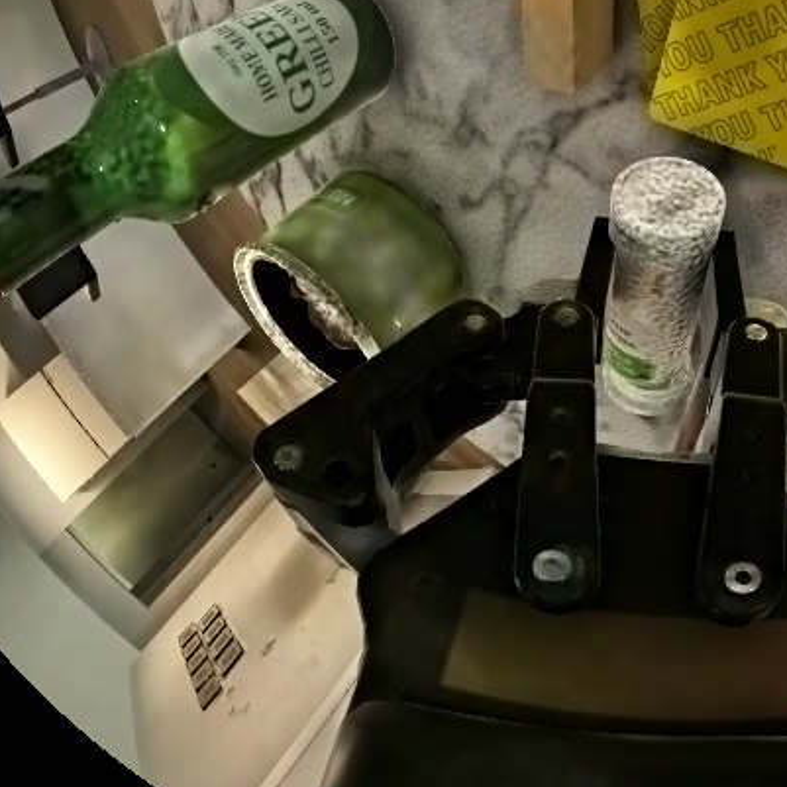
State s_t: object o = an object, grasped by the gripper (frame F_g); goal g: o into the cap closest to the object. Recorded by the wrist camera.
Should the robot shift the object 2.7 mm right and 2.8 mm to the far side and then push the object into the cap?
Not yet. Swing the object's back end 11 degrees to the far side, pivoting on its leading end. Then make that move, and guide it straight in.
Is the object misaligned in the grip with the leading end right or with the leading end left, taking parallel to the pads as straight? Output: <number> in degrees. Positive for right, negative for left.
0
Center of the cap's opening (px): (651, 359)
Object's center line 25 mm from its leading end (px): (650, 321)
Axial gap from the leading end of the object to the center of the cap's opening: 3.0 mm
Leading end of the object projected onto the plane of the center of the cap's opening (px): (643, 363)
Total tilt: 11 degrees
